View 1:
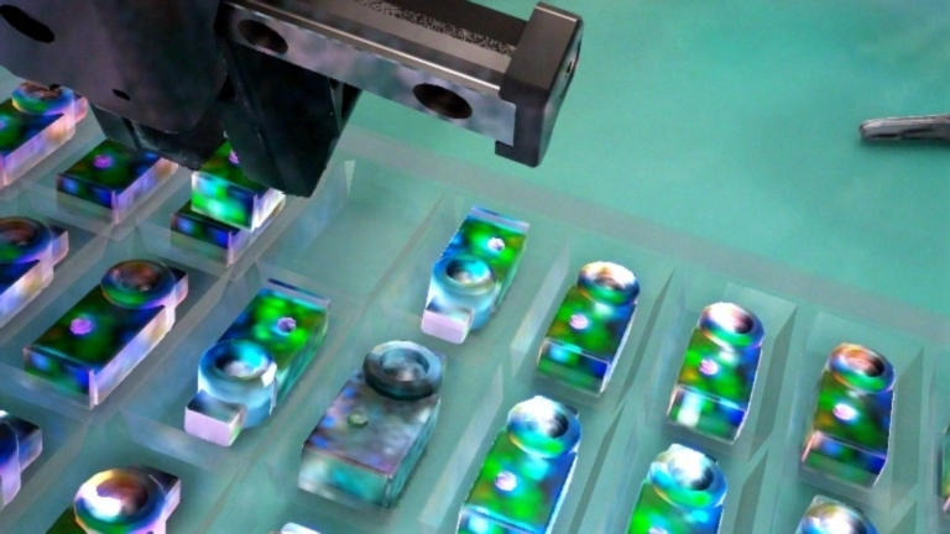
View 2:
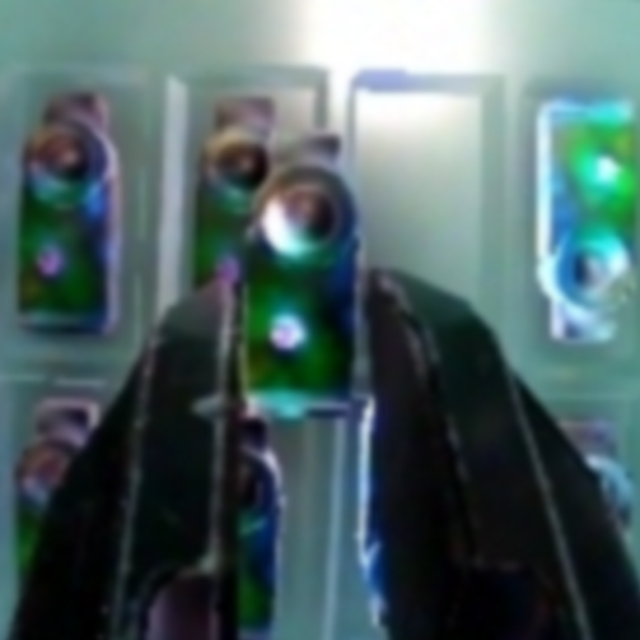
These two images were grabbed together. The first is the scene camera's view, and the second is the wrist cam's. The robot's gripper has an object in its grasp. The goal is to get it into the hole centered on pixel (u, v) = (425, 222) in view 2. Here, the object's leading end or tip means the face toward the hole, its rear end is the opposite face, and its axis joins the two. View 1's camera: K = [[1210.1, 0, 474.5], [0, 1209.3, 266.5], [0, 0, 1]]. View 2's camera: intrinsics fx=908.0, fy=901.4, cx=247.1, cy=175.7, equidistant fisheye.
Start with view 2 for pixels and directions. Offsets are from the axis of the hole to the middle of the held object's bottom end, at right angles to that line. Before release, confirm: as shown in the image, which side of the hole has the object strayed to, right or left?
Left
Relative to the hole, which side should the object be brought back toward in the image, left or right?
Right
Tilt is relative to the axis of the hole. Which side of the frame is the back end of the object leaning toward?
Right
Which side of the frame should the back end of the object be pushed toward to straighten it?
Left
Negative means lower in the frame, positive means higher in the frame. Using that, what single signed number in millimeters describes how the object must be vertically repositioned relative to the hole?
+6 mm
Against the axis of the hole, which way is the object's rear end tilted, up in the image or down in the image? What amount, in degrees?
Down, 6°
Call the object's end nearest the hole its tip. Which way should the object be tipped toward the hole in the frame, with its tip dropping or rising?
dropping
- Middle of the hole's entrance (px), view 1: [356, 222]
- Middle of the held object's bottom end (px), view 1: [264, 171]
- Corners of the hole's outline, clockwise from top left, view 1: [347, 157], [446, 189], [366, 298], [254, 259]
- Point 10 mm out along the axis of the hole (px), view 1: [362, 177]
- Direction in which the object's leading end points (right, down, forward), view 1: [-0.17, 0.73, 0.66]
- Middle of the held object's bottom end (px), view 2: [299, 267]
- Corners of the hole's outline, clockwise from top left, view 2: [347, 67], [506, 74], [499, 378], [338, 375]
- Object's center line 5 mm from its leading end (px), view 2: [302, 272]
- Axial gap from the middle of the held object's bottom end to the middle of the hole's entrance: 9 mm
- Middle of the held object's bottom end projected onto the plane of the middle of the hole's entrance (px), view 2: [298, 267]
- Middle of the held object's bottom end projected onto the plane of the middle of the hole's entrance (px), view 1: [262, 211]
